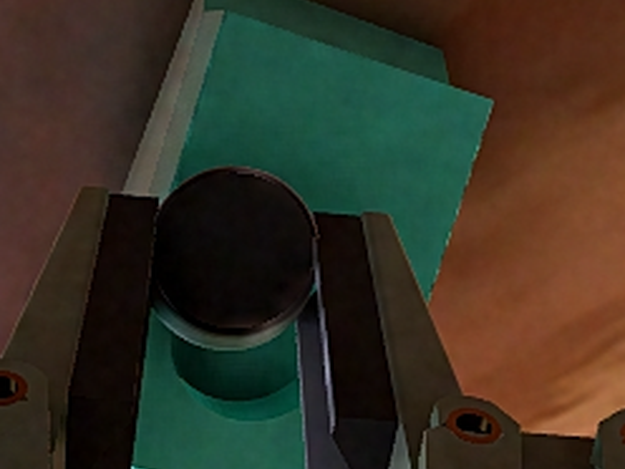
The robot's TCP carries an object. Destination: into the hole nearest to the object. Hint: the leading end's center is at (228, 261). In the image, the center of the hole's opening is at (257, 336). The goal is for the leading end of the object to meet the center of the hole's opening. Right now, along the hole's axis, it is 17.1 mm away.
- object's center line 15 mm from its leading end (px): (233, 252)
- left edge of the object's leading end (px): (139, 267)
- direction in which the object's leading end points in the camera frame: [-0.07, 0.13, 0.99]
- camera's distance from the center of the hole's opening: 21.0 cm
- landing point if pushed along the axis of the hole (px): (207, 243)

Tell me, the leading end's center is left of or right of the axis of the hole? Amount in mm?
left, 9.1 mm

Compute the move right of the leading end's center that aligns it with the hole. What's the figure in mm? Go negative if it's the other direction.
9.1

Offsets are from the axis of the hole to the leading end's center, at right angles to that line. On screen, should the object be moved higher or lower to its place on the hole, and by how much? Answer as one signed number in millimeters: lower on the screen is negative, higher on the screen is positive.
-17.6 mm

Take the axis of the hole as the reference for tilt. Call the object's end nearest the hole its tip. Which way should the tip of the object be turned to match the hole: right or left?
Left

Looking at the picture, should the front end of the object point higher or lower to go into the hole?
higher

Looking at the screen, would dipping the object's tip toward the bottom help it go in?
No
